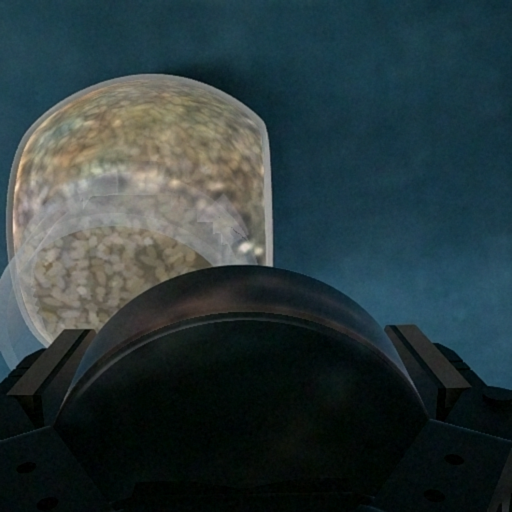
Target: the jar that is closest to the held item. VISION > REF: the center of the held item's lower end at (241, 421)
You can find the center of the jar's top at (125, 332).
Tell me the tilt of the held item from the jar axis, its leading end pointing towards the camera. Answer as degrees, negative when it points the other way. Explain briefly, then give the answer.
Leading end at (241, 421)
10 mm back along its center line: (242, 453)
If it were straight, that would be at (242, 459)
The difference has a component of 5.1 px closer to the camera
At about 4.24 px/mm, that's 5.1 / 4.24 = 1.2 mm
Its rear end leans asin(1.2 / 10) = 7° that way, so its leading end points farther from the camera
Answer: -7

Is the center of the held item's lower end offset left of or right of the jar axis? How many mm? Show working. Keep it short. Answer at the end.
Leading end at (241, 421), jar at (125, 332)
Gap along the axis ≈ 28.2 mm
Pushed straight on, it lands at (241, 339)
Its miss has a component of 115.3 px right
Scale that way ≈ 4.27 px/mm
Offset = 115.3 / 4.27 = 27.0 mm
Answer: right, 27.0 mm
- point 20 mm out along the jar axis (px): (109, 386)
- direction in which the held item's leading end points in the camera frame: [-0.04, -0.33, 0.94]
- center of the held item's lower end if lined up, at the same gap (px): (101, 413)
